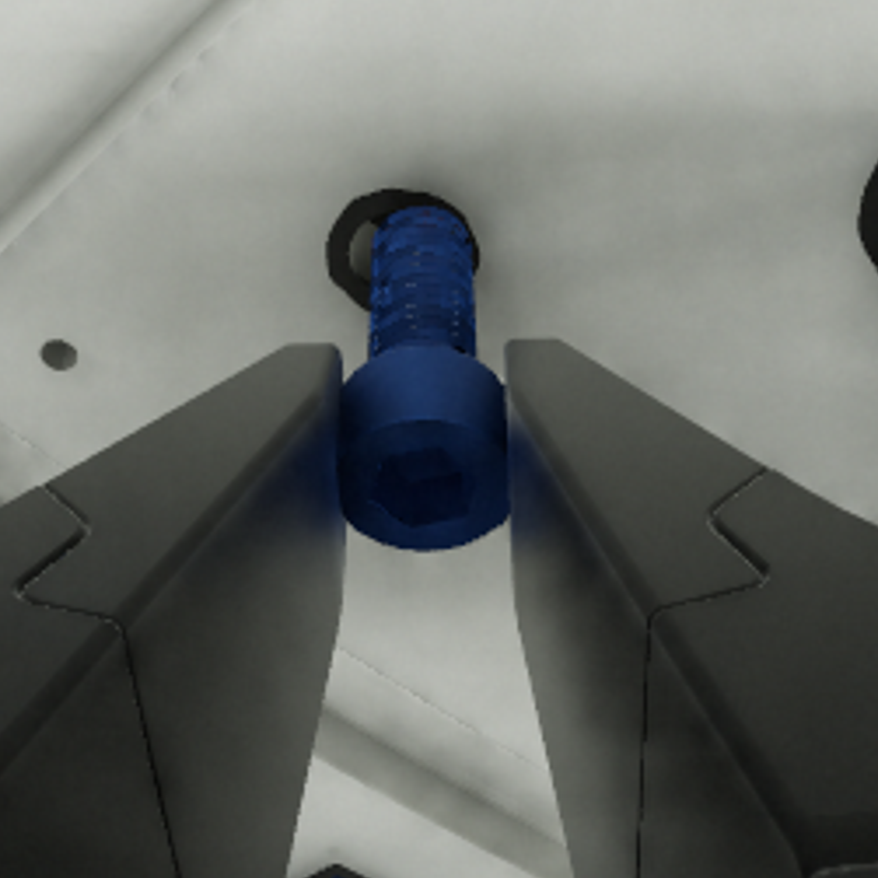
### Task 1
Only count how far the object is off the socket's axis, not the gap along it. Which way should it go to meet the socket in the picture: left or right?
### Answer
Left
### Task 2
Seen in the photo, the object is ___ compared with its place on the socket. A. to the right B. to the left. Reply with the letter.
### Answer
A
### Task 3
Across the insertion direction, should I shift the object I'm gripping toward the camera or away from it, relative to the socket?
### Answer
I should shift it away from the camera.
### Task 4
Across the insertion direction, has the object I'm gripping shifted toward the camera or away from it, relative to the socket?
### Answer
It has shifted toward the camera.
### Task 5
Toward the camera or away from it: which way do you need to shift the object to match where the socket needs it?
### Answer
Away
